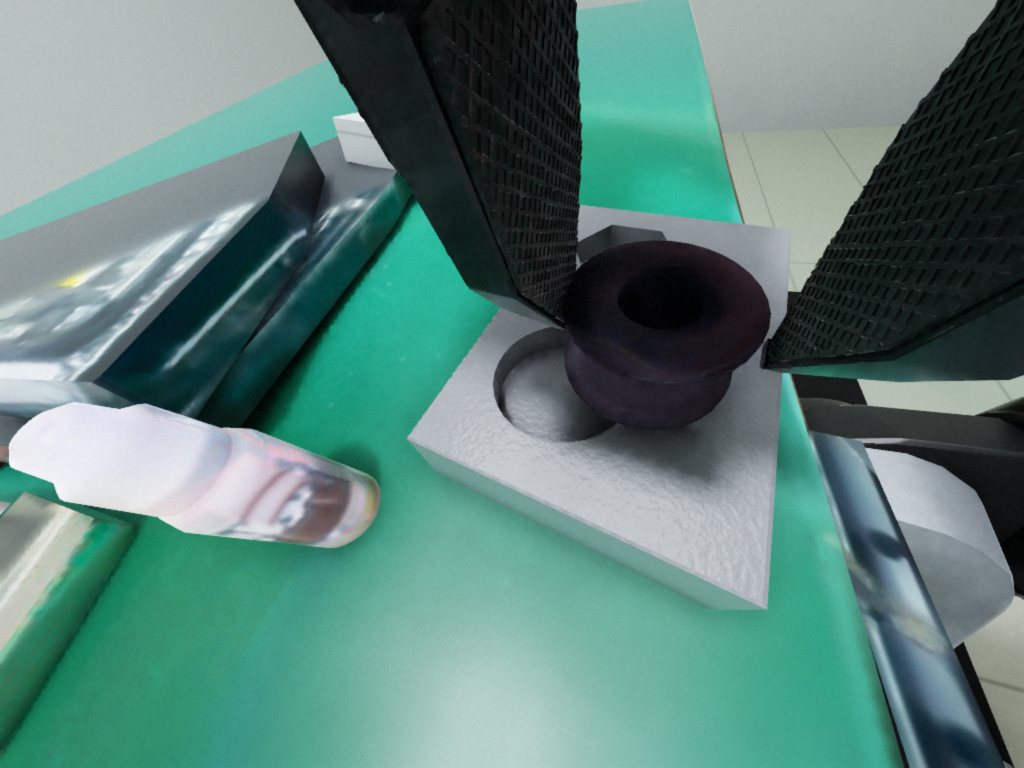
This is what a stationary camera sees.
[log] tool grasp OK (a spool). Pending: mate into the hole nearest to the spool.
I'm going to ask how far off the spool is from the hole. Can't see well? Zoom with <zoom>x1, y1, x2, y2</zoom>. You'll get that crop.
<zoom>350, 120, 890, 660</zoom>
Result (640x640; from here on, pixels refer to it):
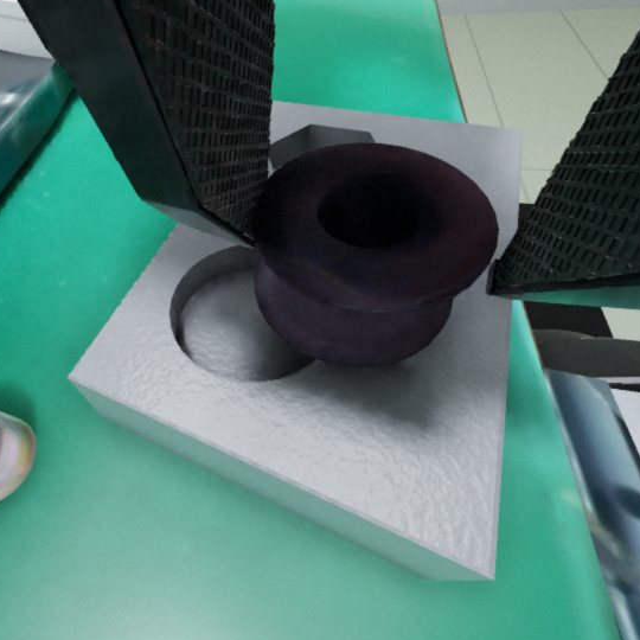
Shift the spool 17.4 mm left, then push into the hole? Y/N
Yes. It's already straight, so go ahead.
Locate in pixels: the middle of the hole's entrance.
(251, 304)
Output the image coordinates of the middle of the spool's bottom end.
(347, 282)
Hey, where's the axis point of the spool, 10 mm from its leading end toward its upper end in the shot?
(360, 243)
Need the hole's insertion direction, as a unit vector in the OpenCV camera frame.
[0.12, 0.57, 0.81]
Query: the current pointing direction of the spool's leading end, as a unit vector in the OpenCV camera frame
[0.13, 0.55, 0.82]
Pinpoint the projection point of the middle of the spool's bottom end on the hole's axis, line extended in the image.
(252, 266)
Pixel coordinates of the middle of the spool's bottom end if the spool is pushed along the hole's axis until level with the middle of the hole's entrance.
(334, 320)
